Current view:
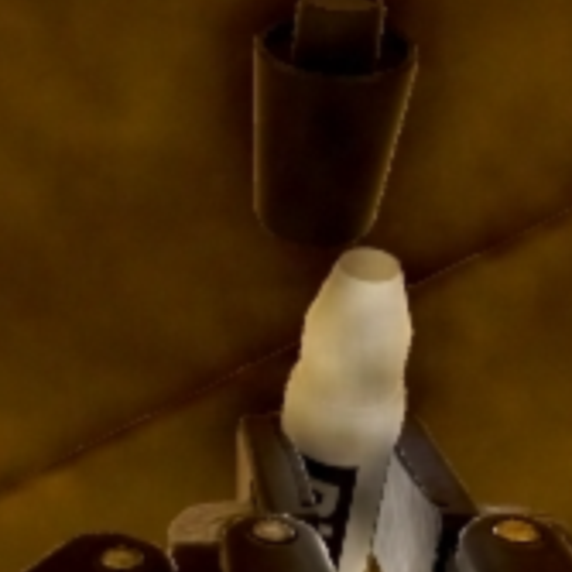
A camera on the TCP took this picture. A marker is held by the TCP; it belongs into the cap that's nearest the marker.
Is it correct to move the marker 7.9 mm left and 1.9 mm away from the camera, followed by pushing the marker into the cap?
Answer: Yes. It's already straight, so go ahead.
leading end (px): (369, 264)
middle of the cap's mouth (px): (314, 214)
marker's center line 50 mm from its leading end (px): (322, 523)
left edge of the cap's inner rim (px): (257, 207)
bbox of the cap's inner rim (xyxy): [257, 186, 371, 245]
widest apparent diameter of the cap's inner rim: 115 px
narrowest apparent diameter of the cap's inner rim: 59 px
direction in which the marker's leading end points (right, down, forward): [0.02, -0.75, -0.66]
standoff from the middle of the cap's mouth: 5.3 mm
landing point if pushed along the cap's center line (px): (375, 229)
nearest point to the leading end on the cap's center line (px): (309, 249)
